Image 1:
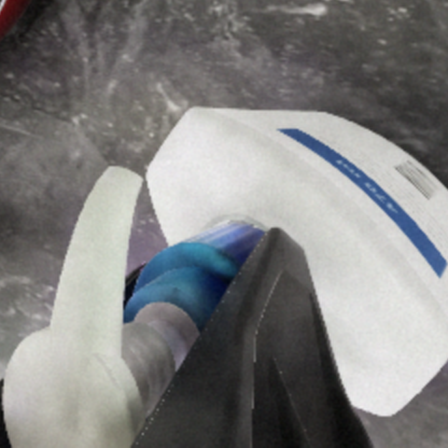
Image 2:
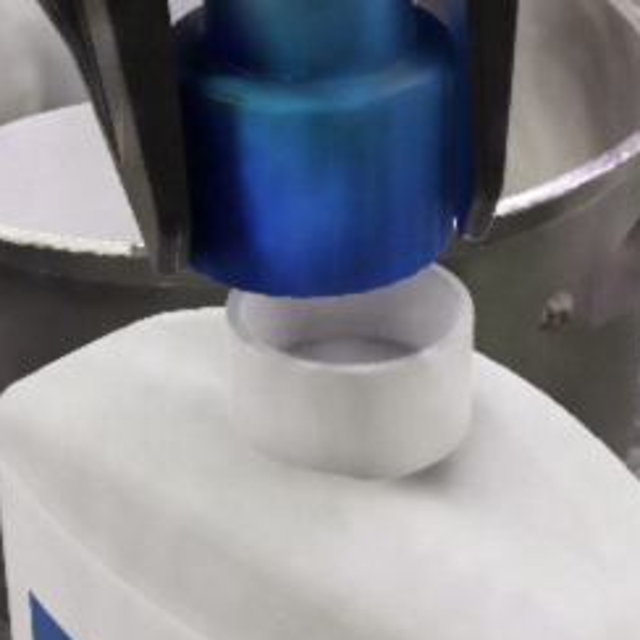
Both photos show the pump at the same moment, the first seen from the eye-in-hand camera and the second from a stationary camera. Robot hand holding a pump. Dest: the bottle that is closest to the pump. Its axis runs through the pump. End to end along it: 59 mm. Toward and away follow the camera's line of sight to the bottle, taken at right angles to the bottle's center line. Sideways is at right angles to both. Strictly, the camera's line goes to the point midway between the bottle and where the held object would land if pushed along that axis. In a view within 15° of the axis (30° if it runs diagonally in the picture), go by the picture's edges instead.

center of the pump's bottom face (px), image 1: [240, 291]
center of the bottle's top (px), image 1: [236, 270]
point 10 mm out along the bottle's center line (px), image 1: [217, 280]
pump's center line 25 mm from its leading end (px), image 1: [184, 329]
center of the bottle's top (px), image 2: [349, 305]
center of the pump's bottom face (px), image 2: [310, 230]
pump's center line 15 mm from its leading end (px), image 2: [308, 99]
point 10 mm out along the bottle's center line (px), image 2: [349, 221]
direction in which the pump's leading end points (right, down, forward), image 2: [-0.02, 0.80, 0.60]
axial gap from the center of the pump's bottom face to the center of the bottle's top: 7 mm
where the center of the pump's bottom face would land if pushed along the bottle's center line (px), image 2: [311, 291]
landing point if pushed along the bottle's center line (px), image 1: [253, 283]
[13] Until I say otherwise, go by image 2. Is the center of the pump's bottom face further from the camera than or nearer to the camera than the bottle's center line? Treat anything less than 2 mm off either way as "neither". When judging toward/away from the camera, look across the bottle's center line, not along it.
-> further
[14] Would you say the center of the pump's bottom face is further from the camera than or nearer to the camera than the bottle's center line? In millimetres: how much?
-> further, 3 mm
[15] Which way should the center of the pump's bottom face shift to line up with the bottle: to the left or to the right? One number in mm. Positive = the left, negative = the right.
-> -4
